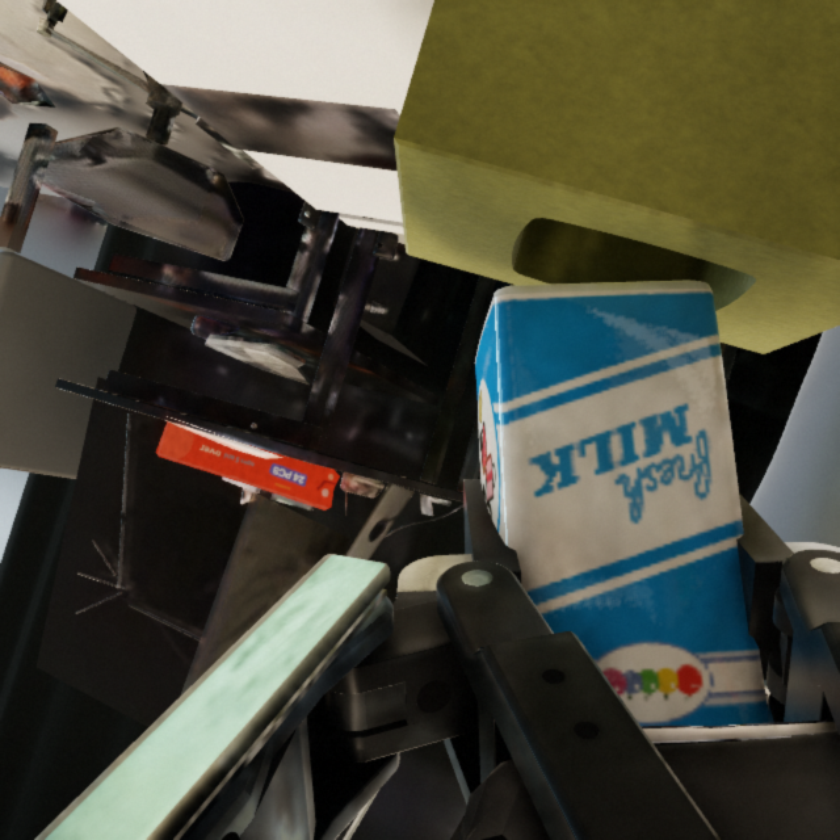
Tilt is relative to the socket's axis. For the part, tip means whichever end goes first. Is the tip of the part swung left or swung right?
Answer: It's swung left.

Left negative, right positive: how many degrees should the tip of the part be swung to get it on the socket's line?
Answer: 19°

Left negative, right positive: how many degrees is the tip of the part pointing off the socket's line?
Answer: -19°

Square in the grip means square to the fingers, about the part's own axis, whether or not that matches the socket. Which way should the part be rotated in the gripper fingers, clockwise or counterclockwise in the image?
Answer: Counterclockwise

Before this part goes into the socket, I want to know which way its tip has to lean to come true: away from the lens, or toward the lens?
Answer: Toward the lens

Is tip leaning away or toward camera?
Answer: away

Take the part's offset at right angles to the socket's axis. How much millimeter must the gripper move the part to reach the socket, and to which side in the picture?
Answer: 5 mm to the right
